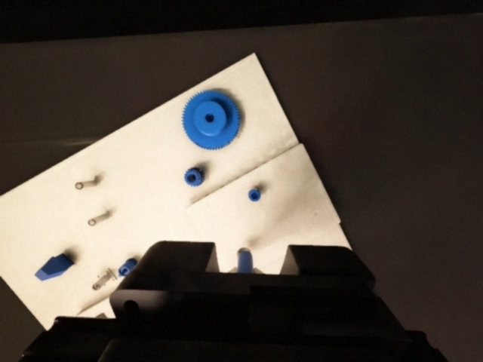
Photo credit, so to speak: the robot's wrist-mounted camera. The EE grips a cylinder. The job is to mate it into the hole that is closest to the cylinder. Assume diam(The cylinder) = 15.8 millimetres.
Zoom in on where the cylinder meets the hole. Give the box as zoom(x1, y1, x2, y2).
zoom(200, 210, 300, 310)
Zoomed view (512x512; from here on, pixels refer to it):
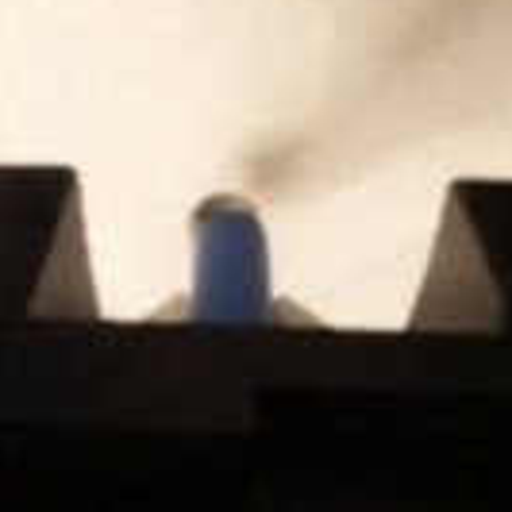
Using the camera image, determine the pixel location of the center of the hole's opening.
(225, 228)
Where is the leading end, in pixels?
(231, 244)
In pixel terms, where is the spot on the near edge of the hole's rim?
(221, 192)
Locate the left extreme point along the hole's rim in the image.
(188, 233)
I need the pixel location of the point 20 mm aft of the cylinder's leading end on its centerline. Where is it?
(231, 306)
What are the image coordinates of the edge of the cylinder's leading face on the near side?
(226, 209)
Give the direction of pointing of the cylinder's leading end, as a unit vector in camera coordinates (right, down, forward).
[0.02, -0.11, 0.99]
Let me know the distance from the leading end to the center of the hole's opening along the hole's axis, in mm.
14.3 mm
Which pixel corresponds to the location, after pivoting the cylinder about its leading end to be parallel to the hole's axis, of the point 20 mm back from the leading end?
(239, 306)
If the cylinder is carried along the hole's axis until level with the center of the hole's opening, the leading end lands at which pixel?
(226, 207)
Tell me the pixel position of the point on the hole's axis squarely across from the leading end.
(230, 265)
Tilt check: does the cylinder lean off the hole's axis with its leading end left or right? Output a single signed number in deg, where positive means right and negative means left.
4
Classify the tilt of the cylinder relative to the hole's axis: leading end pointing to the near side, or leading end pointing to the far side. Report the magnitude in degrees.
Far side, 1 deg
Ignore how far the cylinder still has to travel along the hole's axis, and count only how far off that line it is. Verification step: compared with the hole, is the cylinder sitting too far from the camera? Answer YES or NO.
NO
